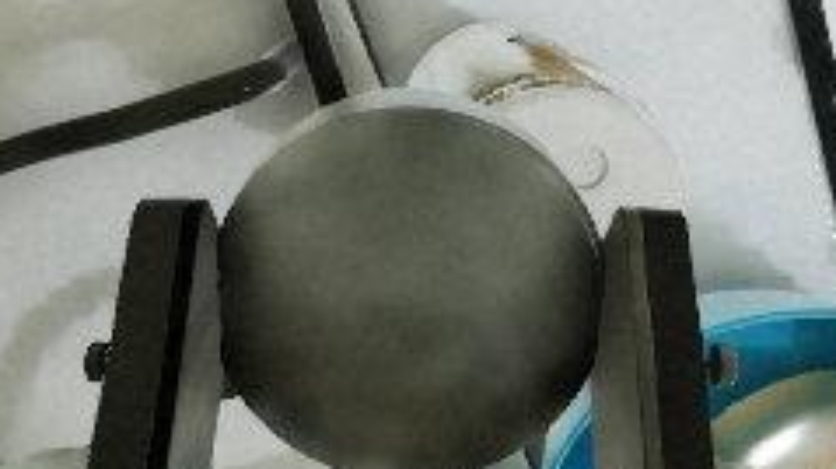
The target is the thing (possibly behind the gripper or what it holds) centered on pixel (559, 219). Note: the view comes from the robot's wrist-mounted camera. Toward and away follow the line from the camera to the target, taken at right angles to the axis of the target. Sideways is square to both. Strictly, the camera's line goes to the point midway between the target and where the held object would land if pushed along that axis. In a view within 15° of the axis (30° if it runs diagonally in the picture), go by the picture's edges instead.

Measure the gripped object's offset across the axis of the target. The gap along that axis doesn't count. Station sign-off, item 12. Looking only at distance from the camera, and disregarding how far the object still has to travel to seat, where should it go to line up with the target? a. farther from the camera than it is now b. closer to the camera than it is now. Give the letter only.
a

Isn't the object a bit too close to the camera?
Yes

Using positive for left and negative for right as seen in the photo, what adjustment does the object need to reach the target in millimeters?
-21.8 mm

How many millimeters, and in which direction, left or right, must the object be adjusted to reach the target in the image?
21.8 mm, right

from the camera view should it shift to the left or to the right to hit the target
to the right
